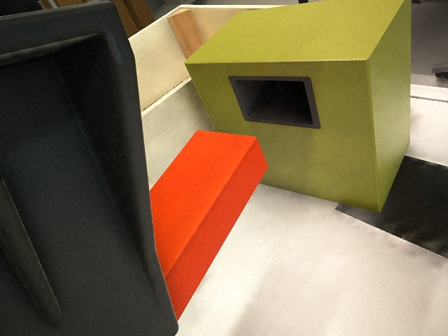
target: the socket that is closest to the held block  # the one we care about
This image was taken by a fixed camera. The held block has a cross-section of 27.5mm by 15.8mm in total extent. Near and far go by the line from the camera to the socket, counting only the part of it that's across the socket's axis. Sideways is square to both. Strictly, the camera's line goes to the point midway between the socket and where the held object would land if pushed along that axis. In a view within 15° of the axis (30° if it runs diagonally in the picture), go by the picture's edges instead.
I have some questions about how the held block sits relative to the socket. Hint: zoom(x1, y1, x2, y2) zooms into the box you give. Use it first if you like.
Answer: zoom(110, 30, 380, 300)
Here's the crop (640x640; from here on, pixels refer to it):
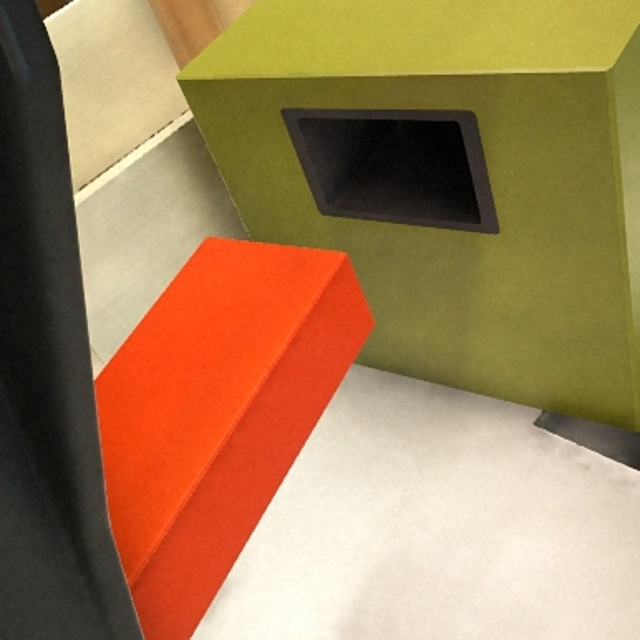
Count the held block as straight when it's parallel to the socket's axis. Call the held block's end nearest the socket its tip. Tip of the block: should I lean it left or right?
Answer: Right.
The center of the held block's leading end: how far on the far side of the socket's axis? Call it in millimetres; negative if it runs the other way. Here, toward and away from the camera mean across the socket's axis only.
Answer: -0.3
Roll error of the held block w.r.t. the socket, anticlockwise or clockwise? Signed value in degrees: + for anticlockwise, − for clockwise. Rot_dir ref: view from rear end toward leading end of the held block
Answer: 0
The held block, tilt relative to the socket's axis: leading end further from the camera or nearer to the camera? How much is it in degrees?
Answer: 0°
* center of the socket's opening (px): (386, 169)
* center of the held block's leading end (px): (290, 277)
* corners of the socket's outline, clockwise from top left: (295, 117), (459, 120), (482, 224), (329, 208)
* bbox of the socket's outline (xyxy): [295, 117, 482, 224]
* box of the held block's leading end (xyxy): [205, 234, 378, 323]
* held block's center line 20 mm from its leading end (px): (225, 372)
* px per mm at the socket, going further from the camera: 3.9
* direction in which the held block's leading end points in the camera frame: [0.49, -0.73, 0.47]
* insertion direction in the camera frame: [0.54, -0.70, 0.48]
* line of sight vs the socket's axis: 48°
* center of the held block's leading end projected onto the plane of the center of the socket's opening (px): (380, 163)
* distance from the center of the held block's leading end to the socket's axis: 1.7 mm
